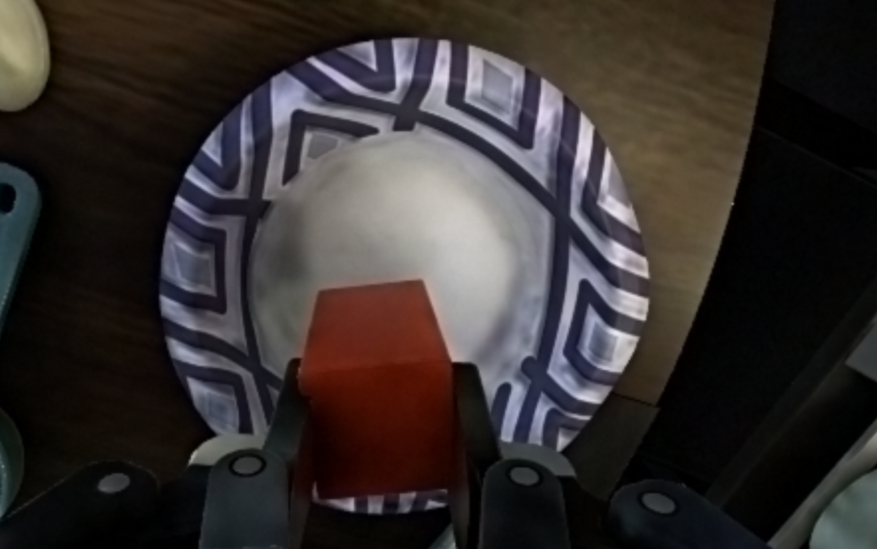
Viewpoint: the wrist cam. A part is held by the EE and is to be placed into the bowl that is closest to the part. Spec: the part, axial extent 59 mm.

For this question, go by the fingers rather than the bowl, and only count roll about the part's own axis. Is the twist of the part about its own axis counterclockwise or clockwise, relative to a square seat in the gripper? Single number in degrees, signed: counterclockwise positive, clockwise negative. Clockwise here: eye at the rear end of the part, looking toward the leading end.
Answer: 8
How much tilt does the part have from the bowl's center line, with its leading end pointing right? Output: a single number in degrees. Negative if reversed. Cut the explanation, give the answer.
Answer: -1
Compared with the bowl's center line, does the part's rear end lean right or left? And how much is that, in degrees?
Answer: 1° right
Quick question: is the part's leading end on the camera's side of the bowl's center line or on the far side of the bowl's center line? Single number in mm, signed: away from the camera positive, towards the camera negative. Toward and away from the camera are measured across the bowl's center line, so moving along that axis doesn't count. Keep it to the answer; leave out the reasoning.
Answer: -0.4
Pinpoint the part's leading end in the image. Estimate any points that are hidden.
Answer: (375, 334)
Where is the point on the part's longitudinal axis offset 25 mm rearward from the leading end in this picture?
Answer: (377, 367)
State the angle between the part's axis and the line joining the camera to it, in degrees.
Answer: 20
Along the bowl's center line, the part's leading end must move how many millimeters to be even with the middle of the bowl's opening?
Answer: 19.9 mm
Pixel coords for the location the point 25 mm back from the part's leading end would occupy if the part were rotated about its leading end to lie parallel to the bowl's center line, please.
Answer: (374, 367)
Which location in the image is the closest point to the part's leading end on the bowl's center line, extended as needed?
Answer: (400, 334)
